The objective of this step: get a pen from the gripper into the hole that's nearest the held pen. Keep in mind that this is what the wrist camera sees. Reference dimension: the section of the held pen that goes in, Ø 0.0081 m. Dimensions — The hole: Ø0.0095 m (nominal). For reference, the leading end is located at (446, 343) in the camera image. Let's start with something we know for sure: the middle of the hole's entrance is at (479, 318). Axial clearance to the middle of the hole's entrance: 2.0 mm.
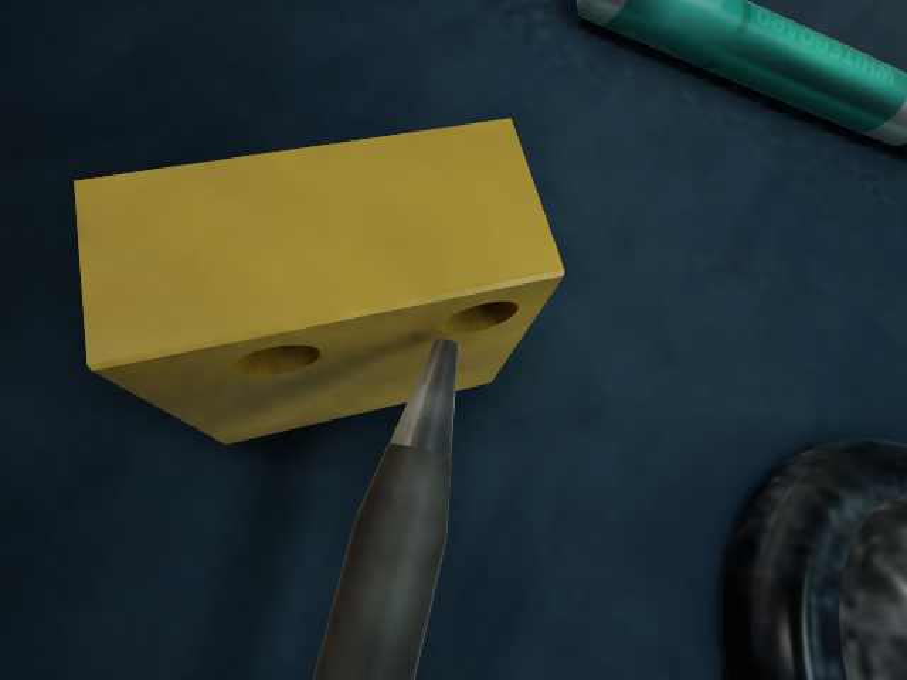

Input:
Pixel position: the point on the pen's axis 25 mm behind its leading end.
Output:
(391, 568)
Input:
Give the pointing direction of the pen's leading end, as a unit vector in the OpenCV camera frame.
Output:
[0.22, -0.92, 0.32]
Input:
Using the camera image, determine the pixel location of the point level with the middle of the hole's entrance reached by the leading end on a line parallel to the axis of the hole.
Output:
(442, 327)
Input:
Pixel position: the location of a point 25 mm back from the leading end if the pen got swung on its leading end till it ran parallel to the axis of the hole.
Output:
(507, 565)
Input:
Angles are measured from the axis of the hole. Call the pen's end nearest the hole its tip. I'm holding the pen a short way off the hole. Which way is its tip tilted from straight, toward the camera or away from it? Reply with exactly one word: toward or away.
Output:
away
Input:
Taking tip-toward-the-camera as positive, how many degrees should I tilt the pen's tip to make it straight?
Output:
5 degrees
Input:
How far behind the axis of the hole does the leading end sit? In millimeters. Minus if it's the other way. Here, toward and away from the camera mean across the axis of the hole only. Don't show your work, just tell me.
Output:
-0.6
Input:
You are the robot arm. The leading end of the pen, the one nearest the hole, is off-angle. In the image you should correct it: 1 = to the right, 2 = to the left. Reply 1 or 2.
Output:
2
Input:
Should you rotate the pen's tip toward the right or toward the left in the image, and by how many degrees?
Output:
Toward the left, 27°
